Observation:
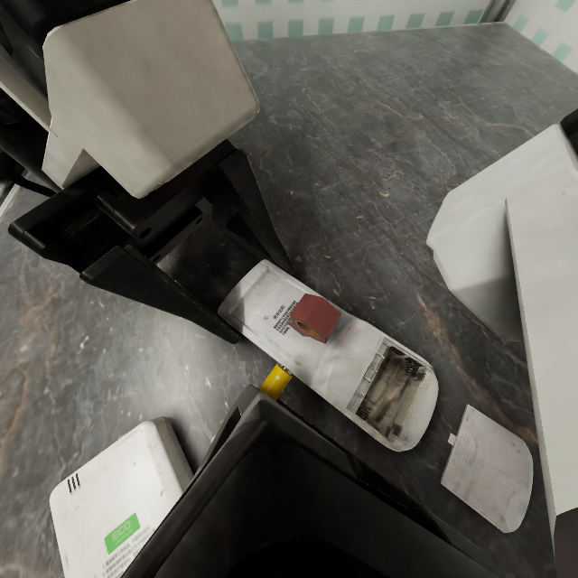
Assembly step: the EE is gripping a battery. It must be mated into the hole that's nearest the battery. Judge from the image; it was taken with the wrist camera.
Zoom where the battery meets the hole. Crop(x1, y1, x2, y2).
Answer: crop(230, 290, 360, 420)
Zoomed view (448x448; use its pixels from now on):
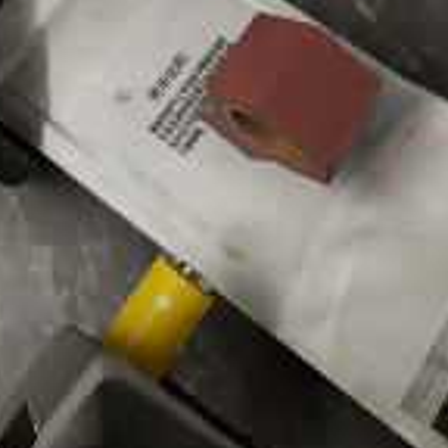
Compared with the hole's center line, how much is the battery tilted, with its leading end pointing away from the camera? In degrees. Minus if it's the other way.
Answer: -9
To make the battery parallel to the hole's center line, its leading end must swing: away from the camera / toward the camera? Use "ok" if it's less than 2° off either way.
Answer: Away
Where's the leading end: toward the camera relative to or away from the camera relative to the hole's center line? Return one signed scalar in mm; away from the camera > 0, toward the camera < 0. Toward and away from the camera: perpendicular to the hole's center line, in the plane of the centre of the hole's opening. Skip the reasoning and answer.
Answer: 4
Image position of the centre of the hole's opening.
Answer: (265,137)
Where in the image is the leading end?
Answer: (193,266)
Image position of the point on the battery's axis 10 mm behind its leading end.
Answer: (152,324)
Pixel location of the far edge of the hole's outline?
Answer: (261,144)
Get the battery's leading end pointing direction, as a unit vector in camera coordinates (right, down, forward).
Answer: [0.60, -0.78, 0.17]
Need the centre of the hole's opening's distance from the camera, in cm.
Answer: 11.1 cm
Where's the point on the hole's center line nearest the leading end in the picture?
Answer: (182,257)
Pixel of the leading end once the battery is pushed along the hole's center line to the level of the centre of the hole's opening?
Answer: (273,149)
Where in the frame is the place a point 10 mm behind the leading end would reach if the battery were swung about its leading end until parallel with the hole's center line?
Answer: (152,326)
